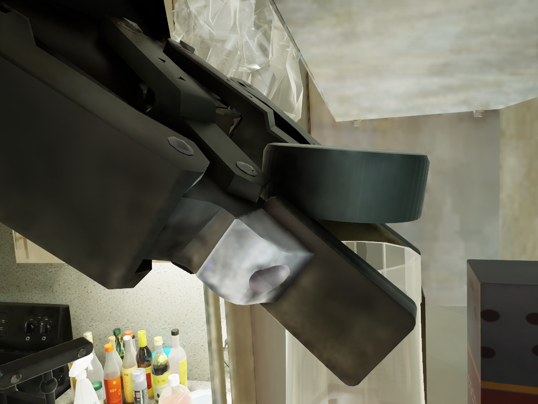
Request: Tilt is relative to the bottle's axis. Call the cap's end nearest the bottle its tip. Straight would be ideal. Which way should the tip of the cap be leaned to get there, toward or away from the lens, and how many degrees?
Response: Toward the lens, 2°

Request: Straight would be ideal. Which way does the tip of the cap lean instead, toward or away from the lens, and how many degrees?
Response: Away from the lens, 2°

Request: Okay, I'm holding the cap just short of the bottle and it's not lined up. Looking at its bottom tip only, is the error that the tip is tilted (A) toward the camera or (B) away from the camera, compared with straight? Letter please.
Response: B

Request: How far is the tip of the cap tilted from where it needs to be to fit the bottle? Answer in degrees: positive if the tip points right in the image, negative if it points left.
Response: -8°

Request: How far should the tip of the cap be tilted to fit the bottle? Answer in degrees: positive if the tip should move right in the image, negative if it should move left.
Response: +8°

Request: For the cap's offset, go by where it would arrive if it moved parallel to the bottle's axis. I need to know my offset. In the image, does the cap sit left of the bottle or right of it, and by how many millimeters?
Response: Left of it, 2.4 mm
